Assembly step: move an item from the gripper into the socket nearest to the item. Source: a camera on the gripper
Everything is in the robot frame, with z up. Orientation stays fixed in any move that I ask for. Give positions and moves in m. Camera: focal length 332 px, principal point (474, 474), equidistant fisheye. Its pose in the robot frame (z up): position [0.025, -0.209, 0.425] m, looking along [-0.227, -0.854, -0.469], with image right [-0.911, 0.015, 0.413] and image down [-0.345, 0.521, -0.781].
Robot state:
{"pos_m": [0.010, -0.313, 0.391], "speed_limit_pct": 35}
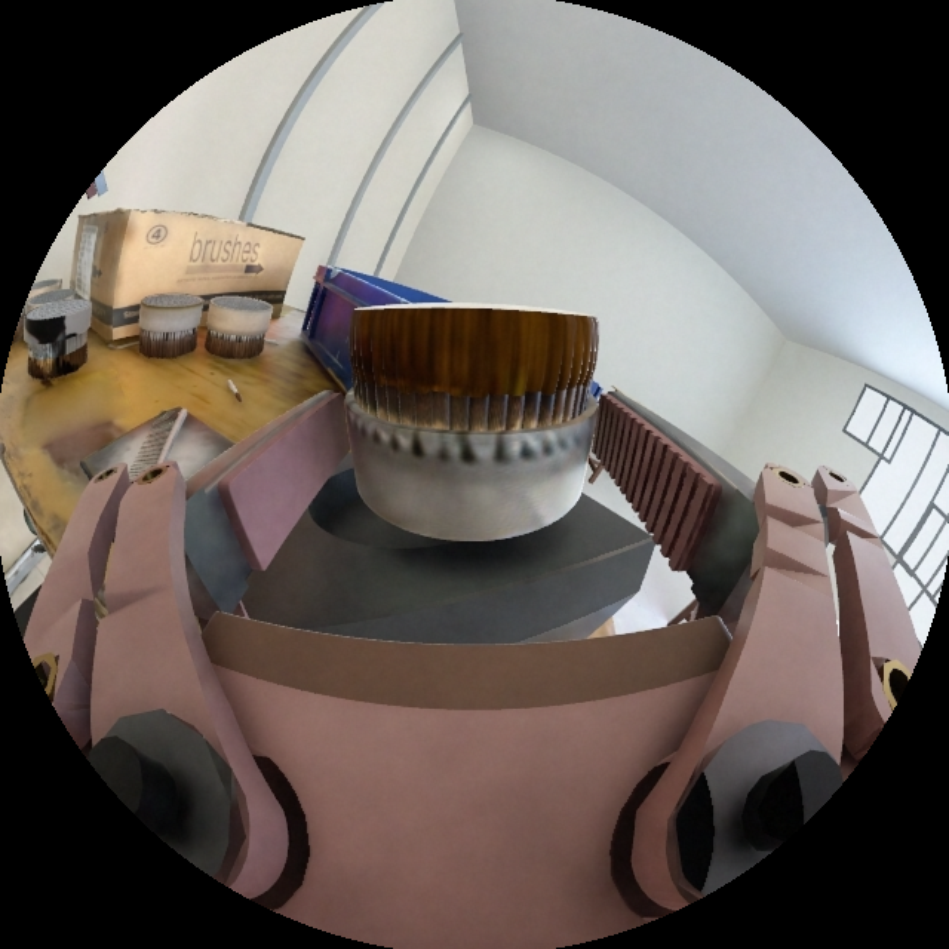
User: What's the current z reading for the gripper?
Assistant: 0.391 m
